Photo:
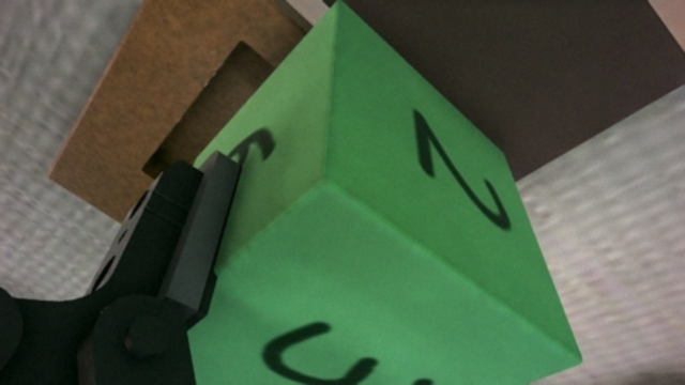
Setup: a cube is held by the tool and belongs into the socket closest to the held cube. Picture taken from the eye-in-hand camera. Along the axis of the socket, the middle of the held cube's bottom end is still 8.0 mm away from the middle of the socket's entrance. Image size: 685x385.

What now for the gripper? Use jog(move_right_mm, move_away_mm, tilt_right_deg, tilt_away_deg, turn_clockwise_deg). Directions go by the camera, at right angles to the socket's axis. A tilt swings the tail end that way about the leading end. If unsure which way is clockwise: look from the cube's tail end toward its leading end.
jog(-20.8, 26.7, -8, 1, -1)

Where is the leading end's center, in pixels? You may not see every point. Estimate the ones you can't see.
(347, 155)

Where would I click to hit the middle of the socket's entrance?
(269, 177)

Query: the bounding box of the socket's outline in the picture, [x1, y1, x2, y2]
[140, 38, 413, 271]

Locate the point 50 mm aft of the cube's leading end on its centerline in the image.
(343, 294)

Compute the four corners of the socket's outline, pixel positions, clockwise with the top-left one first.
(241, 38), (413, 186), (289, 271), (140, 170)

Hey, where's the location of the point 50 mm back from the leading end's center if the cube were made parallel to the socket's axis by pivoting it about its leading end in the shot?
(311, 288)

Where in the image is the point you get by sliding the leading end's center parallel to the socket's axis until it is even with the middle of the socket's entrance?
(351, 140)

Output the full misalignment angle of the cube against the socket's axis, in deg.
8°
